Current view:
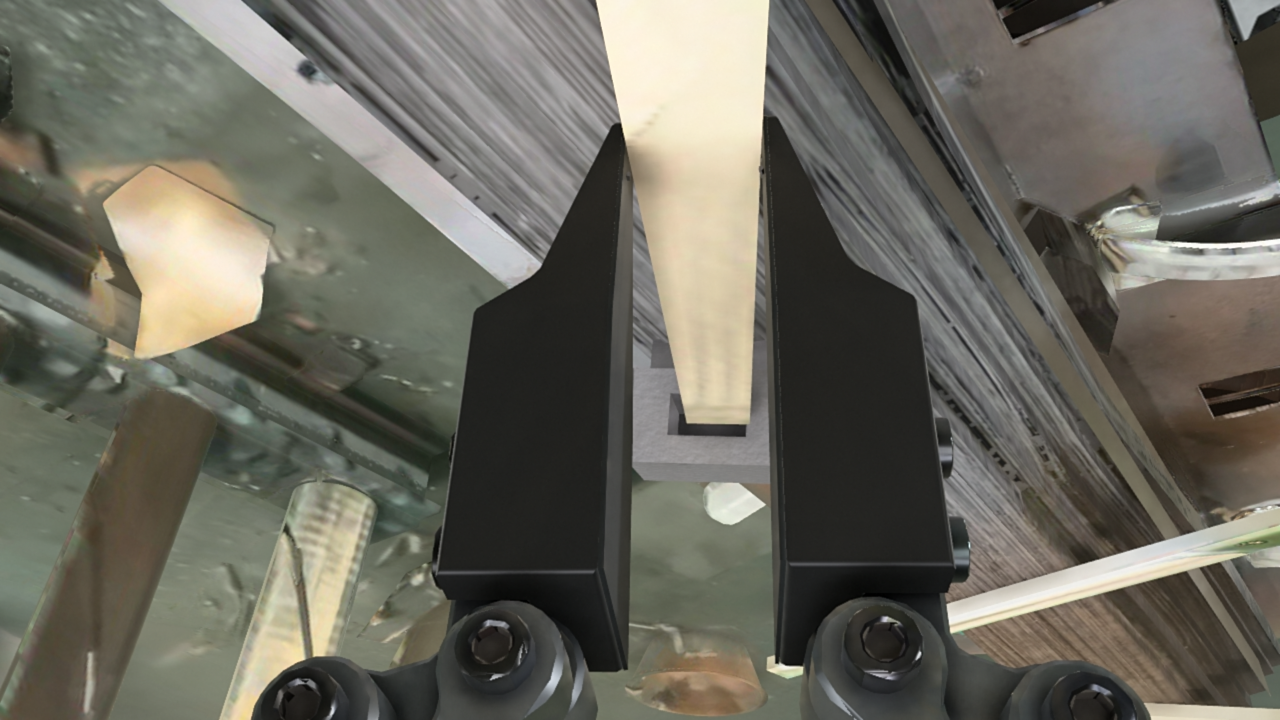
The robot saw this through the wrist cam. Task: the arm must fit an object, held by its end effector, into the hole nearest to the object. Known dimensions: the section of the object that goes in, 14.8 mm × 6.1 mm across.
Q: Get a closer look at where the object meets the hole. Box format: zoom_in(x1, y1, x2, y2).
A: zoom_in(640, 290, 820, 470)
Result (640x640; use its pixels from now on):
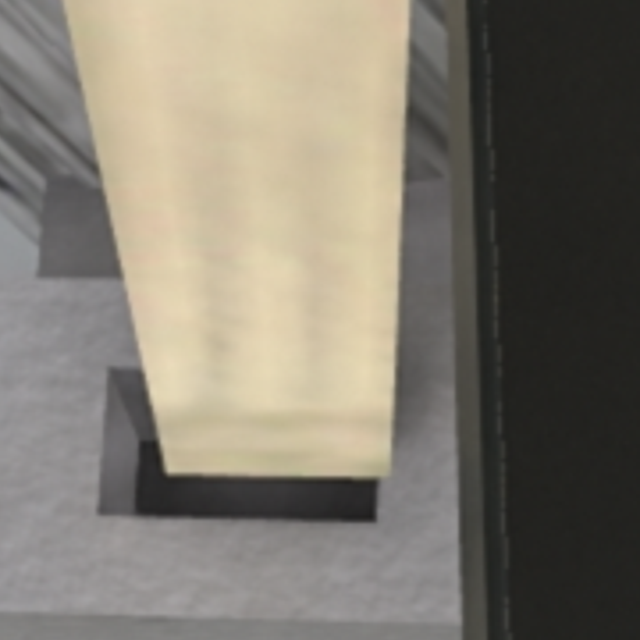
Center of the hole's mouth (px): (241, 444)
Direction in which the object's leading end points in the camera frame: [0.08, 0.27, 0.96]
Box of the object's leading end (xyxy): [167, 384, 394, 477]

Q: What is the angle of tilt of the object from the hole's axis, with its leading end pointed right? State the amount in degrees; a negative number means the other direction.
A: -1

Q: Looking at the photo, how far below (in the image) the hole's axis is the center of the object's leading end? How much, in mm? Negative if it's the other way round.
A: -0.3
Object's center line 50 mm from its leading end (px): (267, 216)

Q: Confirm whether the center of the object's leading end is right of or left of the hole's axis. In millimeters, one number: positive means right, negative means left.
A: 2.7
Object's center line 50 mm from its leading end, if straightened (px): (243, 258)

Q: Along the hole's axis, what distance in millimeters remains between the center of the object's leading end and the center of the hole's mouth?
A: Can't tell exactly from nearly end-on: probably 0 to 9 mm. A side view would settle it.

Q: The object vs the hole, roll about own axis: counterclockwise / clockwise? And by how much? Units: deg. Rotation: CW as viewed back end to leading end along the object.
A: Counterclockwise, 1°

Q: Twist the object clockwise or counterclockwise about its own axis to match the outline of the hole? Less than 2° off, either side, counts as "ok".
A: ok
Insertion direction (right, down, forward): [0.11, 0.23, 0.97]
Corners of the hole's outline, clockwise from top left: (102, 367), (384, 372), (382, 523), (96, 516)
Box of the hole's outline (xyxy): [96, 367, 384, 523]
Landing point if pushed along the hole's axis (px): (282, 438)

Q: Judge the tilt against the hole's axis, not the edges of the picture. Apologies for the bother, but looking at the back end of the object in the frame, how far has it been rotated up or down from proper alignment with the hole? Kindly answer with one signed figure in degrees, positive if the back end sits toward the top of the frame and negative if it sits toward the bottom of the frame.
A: +3°
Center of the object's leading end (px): (280, 430)
